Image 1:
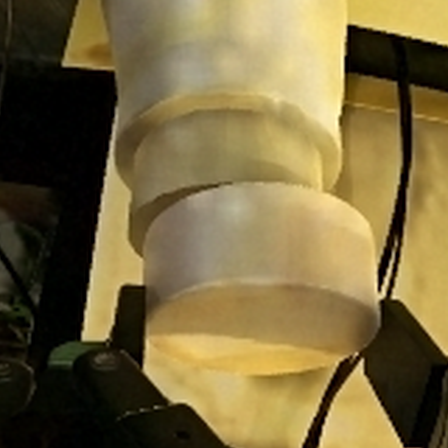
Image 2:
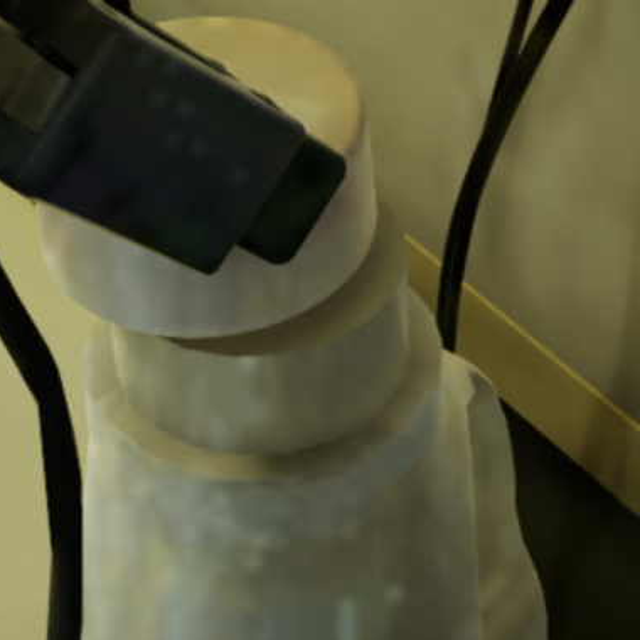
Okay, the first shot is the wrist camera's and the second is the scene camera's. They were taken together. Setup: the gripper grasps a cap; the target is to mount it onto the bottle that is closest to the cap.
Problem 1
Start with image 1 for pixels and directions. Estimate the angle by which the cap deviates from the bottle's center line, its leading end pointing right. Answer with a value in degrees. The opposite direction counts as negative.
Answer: -0.8

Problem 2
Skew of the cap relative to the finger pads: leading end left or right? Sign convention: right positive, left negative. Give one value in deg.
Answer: 0.5

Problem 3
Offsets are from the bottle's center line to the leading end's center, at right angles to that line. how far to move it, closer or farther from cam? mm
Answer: farther, 2.9 mm

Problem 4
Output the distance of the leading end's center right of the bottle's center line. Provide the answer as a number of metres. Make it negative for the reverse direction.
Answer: 0.0087

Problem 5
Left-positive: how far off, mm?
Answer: -8.7 mm

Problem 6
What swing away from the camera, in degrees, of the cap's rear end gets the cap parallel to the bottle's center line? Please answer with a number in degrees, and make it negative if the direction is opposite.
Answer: 1.1

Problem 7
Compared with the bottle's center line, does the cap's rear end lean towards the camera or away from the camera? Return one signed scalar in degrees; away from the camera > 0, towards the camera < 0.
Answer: -1.1
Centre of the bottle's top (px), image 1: (227, 240)
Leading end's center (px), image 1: (258, 246)
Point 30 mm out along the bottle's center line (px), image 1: (225, 342)
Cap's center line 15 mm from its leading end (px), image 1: (260, 296)
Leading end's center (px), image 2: (208, 229)
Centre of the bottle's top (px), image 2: (254, 254)
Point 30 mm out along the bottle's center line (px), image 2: (246, 124)
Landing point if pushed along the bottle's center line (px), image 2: (209, 242)
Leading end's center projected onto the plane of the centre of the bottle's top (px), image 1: (258, 235)

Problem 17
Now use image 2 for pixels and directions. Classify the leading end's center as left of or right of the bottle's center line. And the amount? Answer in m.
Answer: 0.0081 m left
